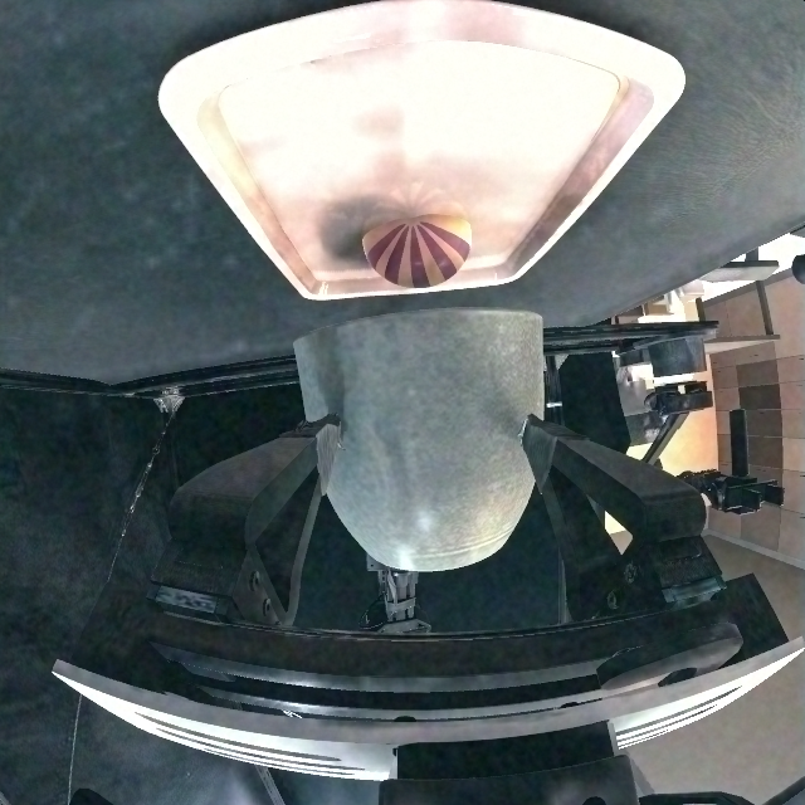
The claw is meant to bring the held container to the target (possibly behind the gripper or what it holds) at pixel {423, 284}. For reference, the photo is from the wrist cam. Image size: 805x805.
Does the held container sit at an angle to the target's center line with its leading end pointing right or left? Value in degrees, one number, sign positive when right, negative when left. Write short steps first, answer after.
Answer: Leading end at (419, 329)
50 mm back along its center line: (428, 427)
If it were straight, that would be at (430, 427)
The difference has a component of 2.2 px left
At about 1.99 px/mm, that's 2.2 / 1.99 = 1.1 mm
Its tail end leans asin(1.1 / 50) = 1° that way, so its leading end points right
Answer: 1
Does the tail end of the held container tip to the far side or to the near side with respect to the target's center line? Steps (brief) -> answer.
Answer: If it were straight, the held container would be seen about 78° from end-on
It's seen about 83° from end-on
Its tail end leans 83 - 78 = 5° to the far side, so its leading end points to the near side
Answer: Far side
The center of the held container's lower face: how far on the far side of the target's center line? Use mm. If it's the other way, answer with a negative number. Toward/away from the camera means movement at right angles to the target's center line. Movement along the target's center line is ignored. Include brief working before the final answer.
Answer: Leading end at (419, 329), target at (423, 284)
Gap along the axis ≈ 21.8 mm
Pushed straight on, it lands at (414, 288)
Its miss has a component of 2.2 px to the far side
Scale that way ≈ 0.59 px/mm
Offset = 2.2 / 0.59 = 3.7 mm
Answer: 3.7
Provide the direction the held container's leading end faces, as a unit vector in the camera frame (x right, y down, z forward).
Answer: [-0.09, -0.99, -0.06]
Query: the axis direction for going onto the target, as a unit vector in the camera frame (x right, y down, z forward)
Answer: [-0.11, -0.99, 0.03]
